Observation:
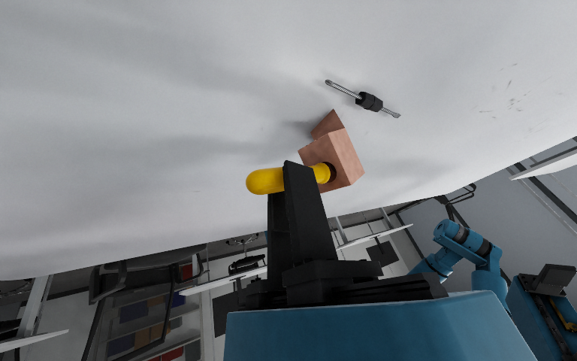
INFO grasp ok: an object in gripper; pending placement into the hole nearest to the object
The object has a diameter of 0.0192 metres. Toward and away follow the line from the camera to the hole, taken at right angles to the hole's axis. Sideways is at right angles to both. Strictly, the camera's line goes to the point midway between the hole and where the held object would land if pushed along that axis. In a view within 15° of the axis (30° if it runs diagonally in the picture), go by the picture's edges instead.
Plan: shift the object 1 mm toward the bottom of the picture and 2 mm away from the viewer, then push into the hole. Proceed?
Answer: Not yet. That move goes the wrong way. Tilt the object's back end 14.4° toward the bottom of the picture, pivoting on its leading end. Shift the object 1 mm toward the bottom of the picture and 2 mm toward the viewer. Then guide it straight in.
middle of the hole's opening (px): (326, 172)
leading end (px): (322, 173)
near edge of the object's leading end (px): (329, 168)
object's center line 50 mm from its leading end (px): (279, 179)
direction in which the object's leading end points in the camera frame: [0.76, -0.12, 0.64]
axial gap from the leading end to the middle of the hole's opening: 3 mm
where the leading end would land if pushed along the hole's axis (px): (324, 172)
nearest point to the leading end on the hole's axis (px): (324, 173)
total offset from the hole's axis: 2 mm
